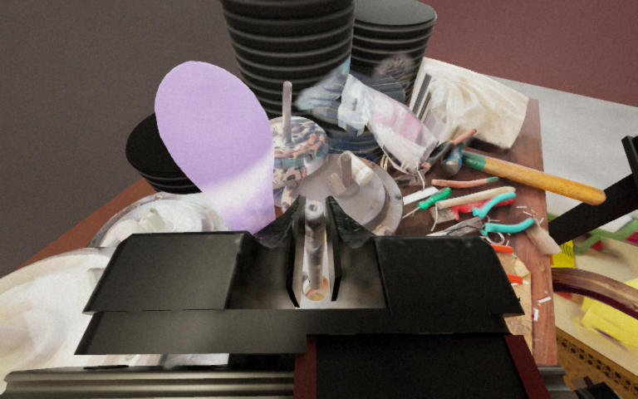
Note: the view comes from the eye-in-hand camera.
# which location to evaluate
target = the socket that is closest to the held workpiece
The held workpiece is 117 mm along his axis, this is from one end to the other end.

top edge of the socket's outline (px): (316, 273)
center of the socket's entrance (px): (316, 286)
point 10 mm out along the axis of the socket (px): (316, 284)
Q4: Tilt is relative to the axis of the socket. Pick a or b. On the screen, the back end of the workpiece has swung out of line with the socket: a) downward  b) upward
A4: b
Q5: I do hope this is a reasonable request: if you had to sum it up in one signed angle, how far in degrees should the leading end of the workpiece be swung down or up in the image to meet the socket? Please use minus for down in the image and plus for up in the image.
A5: +7°
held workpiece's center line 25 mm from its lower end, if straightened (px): (315, 275)
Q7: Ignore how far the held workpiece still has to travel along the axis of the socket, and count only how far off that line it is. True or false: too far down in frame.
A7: False
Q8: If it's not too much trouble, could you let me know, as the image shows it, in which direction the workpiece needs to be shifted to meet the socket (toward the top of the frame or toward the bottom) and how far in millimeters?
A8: Toward the bottom of the frame, 2.0 mm
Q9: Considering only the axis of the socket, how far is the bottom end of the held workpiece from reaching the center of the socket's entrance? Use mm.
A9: Unclear when looking along the axis: about 0 to 24 mm. A side view would settle it.
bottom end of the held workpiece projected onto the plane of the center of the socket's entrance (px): (315, 284)
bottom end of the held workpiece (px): (315, 283)
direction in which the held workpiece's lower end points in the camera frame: [0.00, 0.68, 0.74]
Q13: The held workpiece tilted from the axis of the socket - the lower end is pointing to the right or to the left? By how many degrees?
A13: 0°
